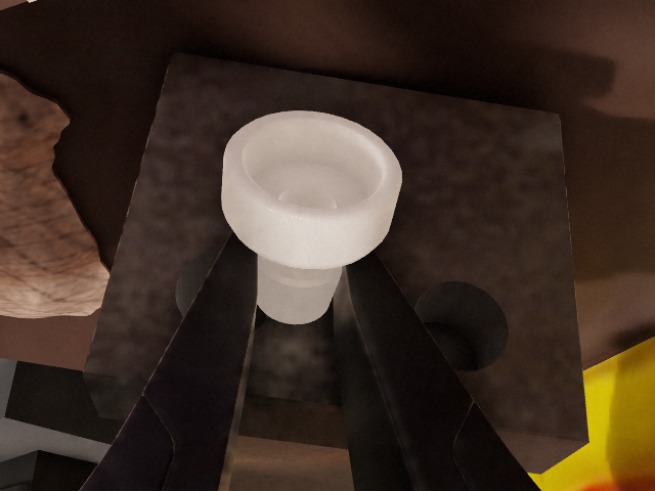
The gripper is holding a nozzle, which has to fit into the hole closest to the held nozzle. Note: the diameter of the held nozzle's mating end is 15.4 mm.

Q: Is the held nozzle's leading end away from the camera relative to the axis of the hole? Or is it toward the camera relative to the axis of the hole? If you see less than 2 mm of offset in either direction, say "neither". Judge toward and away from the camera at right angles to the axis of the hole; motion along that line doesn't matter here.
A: neither
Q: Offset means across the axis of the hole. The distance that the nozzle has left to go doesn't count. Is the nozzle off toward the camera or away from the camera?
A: toward the camera
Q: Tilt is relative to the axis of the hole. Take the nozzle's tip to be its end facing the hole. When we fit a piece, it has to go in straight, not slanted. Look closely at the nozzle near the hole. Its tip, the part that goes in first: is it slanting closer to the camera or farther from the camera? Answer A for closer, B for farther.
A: A
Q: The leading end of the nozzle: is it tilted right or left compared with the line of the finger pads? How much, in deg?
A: left, 1.4°
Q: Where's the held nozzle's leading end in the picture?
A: (292, 298)
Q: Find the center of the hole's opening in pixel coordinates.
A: (226, 291)
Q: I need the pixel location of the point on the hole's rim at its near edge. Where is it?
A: (220, 337)
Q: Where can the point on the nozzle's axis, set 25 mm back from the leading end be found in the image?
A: (311, 178)
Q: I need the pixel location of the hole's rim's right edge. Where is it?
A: (276, 296)
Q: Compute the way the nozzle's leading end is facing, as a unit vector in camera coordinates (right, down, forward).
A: [-0.14, 0.72, 0.68]
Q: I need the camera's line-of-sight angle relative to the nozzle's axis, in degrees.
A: 42.5°
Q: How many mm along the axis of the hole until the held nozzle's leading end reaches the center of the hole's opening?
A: 3 mm
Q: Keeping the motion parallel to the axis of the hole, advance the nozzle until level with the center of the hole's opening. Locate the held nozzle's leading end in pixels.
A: (290, 305)
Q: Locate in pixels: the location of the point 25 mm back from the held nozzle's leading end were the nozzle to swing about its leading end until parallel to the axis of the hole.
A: (308, 214)
